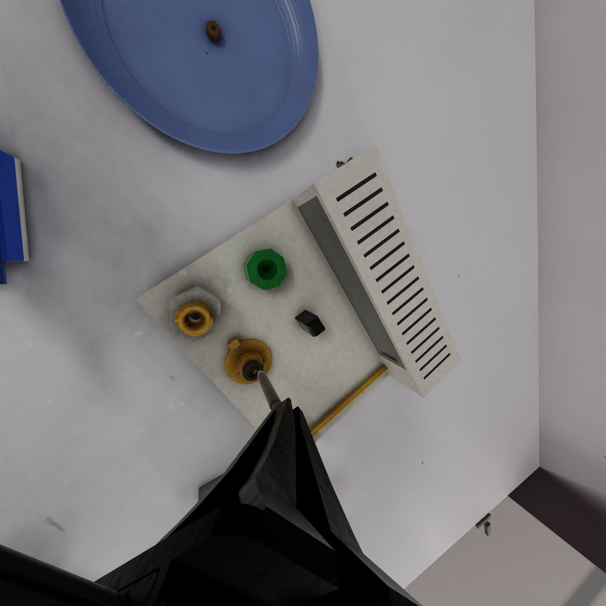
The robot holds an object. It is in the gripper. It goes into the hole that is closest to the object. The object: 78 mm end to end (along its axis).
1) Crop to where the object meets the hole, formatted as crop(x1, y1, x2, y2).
crop(210, 330, 310, 430)
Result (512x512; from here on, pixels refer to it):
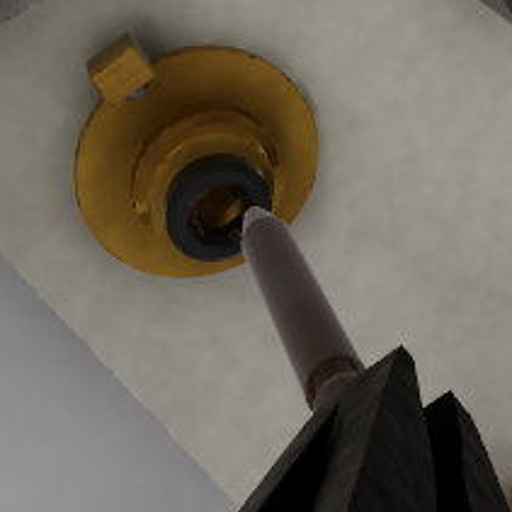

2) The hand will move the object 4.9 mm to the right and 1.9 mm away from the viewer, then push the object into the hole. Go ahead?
Not yet. That move goes the wrong way. Swing the object's rear end 5 degrees away from the viewer, pivoting on its leading end. Shift the object 4.9 mm to the left and 1.9 mm away from the viewer. Then slide it straight in.
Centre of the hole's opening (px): x=220, y=214
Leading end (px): x=254, y=216
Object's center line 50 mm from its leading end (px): x=322, y=357
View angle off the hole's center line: 27 degrees
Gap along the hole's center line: 9.2 mm
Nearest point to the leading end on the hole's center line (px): x=230, y=239
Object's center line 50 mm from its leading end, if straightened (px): x=332, y=390
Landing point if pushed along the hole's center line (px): x=244, y=192
